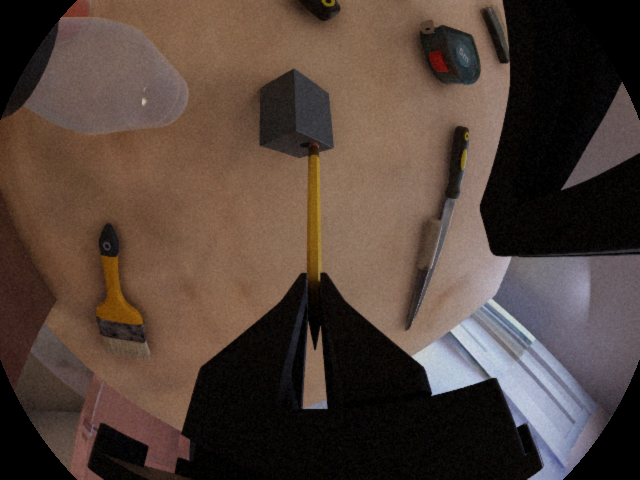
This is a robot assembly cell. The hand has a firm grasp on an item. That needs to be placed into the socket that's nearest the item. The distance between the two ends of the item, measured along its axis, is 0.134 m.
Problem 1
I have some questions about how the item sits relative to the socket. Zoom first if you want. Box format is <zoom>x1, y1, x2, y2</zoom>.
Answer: <zoom>260, 90, 360, 190</zoom>
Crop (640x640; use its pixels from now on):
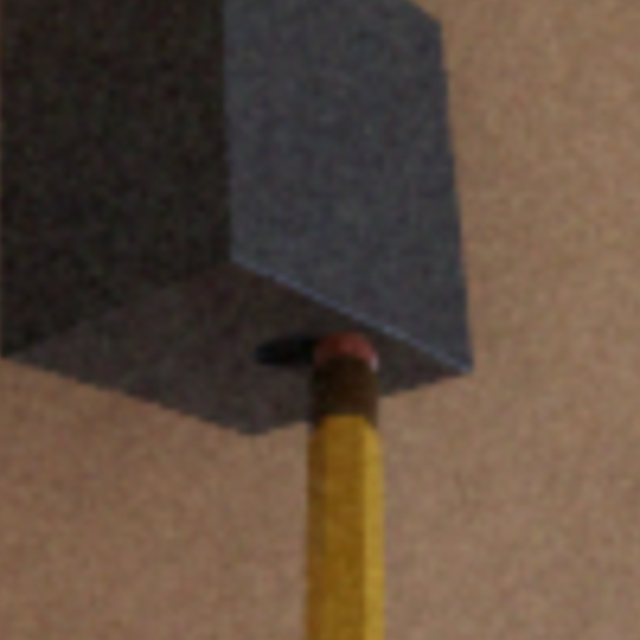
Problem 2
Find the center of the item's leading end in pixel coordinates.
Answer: (344, 352)
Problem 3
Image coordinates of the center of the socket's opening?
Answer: (296, 352)
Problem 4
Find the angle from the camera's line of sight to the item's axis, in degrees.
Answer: 42°
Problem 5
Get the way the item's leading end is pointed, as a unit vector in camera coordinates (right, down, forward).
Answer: [-0.02, -0.91, 0.42]
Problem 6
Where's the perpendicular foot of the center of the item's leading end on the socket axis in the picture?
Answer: (298, 384)
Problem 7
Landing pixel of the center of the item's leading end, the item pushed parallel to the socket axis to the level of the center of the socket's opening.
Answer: (342, 319)
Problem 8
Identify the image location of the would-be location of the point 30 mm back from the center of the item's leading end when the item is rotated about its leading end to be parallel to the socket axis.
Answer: (360, 605)
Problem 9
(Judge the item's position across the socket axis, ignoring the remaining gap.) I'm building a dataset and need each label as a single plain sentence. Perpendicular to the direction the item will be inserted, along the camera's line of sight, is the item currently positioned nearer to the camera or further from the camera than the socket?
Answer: It is positioned nearer to the camera.
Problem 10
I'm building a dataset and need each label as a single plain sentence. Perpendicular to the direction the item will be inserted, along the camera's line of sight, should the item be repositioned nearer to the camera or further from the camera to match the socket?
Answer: It should be repositioned further from the camera.
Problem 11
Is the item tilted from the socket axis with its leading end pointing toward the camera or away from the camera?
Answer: Away
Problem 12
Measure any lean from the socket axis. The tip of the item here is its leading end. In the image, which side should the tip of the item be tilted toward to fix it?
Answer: Left
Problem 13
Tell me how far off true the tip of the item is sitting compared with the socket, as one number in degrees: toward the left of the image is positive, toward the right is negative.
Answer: -3°
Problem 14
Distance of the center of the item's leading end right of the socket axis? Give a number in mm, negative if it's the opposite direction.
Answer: 6
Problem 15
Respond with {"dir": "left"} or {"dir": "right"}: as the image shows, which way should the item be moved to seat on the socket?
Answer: {"dir": "left"}
